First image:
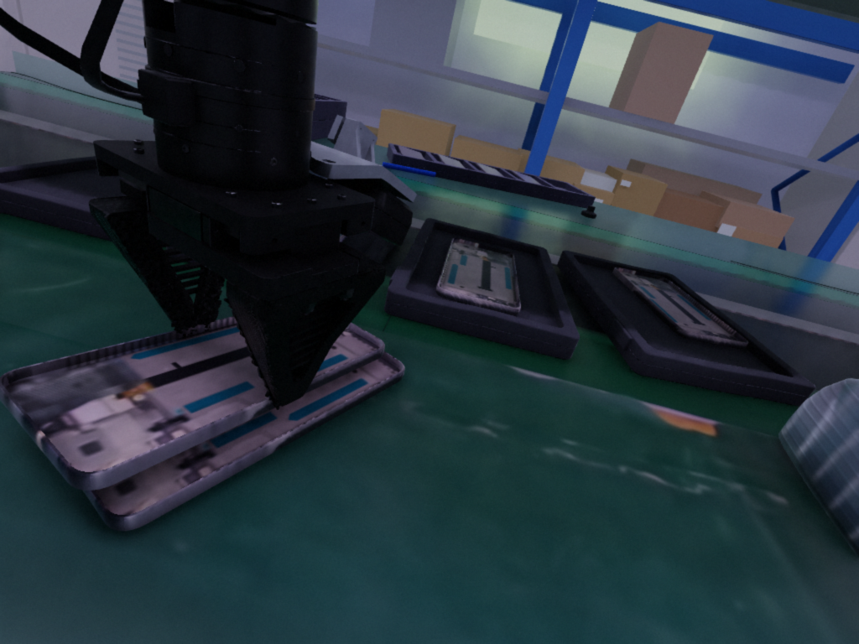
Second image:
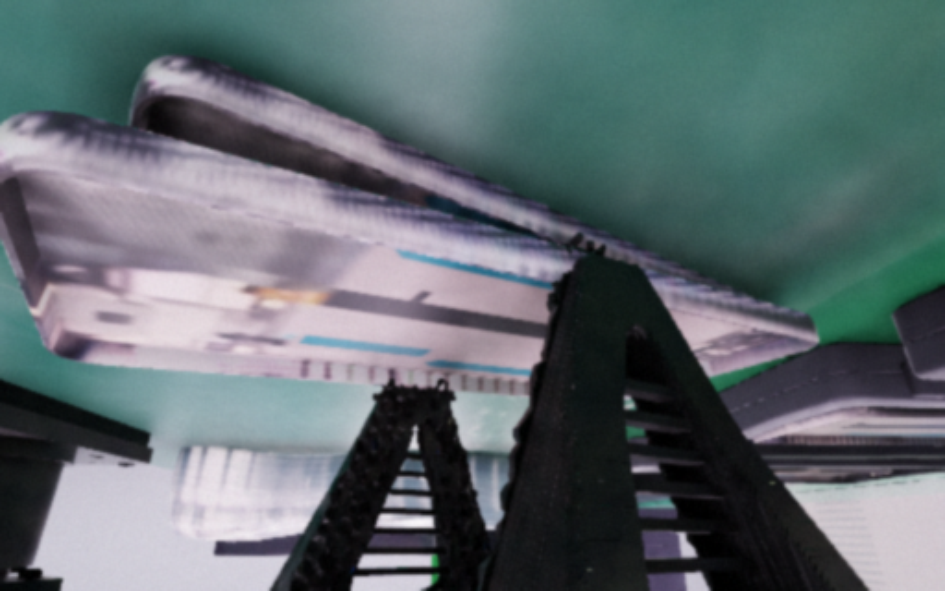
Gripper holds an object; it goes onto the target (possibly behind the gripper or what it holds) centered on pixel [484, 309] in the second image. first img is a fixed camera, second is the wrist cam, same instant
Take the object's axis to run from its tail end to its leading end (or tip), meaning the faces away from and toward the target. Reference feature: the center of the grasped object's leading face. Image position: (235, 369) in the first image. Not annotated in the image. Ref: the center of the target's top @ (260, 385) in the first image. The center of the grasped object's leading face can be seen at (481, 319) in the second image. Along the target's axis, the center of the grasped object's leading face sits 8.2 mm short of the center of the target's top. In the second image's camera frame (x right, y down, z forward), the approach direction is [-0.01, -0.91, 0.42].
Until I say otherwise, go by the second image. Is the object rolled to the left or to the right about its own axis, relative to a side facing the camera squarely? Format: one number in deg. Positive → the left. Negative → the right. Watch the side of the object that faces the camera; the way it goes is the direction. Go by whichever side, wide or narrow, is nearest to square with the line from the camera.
-34.3
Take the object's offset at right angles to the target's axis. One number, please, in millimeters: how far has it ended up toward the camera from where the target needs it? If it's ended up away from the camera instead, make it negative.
+13.0 mm
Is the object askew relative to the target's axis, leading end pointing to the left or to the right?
left
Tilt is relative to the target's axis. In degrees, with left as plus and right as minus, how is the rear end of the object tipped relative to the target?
-3.2°
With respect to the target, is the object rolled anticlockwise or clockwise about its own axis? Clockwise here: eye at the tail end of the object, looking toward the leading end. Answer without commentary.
anticlockwise
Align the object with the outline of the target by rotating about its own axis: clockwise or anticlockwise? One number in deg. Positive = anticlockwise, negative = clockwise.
-3.1
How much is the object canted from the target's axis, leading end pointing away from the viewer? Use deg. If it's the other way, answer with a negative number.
-1.4
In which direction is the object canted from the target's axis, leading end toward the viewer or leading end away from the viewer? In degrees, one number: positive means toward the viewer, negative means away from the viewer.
1.4
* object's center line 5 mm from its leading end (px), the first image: (236, 361)
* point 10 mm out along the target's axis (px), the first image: (261, 370)
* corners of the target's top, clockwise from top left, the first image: (33, 412), (331, 316), (411, 367), (114, 529)
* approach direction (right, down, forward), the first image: [-0.22, 0.86, 0.46]
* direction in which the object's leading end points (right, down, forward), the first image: [-0.24, 0.88, 0.41]
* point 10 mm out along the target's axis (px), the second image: (484, 344)
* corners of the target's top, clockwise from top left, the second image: (130, 66), (786, 329), (593, 384), (106, 284)
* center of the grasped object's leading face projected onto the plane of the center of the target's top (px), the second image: (481, 288)
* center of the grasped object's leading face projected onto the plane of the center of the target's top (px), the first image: (235, 381)
